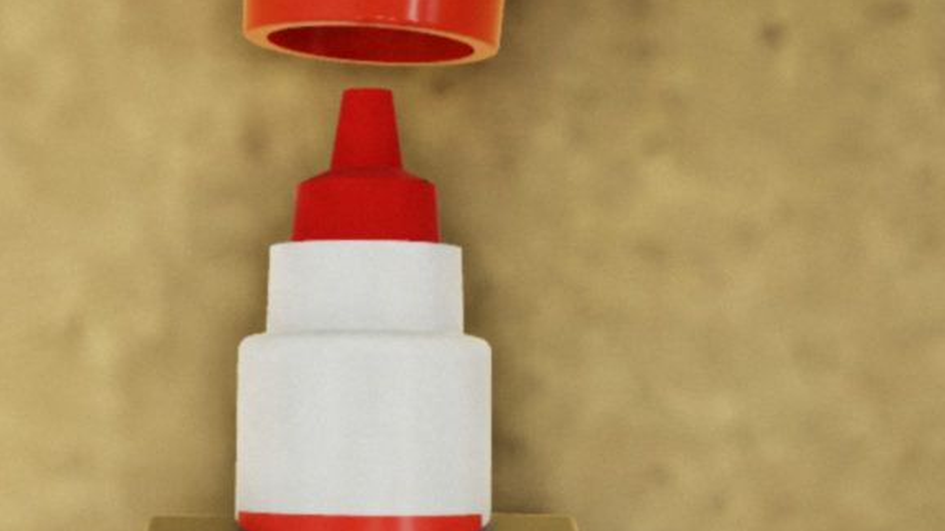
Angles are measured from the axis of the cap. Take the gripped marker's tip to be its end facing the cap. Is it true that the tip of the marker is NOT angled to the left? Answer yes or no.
no
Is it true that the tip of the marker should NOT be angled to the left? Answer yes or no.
yes
